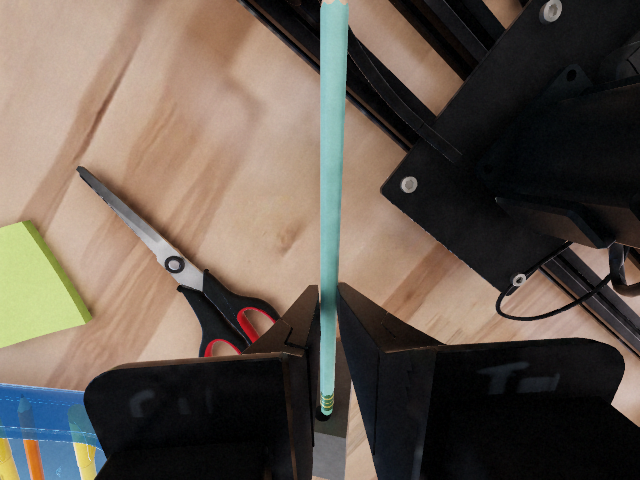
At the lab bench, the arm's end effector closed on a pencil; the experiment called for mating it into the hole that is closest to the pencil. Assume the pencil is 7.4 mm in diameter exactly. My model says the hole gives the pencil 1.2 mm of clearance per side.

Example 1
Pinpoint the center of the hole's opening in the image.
(322, 413)

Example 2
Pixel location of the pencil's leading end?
(326, 410)

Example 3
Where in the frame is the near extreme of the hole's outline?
(322, 421)

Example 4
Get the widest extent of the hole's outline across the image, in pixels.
17

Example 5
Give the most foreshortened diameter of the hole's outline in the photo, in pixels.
16

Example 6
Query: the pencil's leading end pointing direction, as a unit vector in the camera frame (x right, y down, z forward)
[0.00, 0.90, 0.44]

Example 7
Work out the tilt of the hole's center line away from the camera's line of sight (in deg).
37

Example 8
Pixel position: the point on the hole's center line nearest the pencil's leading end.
(322, 409)

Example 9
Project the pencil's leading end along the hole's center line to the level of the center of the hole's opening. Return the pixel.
(326, 413)

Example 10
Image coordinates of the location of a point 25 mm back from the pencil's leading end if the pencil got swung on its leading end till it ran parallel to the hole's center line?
(327, 375)

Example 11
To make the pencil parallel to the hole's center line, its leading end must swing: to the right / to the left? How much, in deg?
0 degrees

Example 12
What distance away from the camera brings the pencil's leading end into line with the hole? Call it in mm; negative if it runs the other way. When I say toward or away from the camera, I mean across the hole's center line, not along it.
0.4

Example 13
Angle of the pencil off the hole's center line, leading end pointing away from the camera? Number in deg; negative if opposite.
9

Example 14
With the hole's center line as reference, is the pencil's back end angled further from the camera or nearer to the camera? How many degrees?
9 degrees nearer

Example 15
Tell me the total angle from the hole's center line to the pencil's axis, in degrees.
9
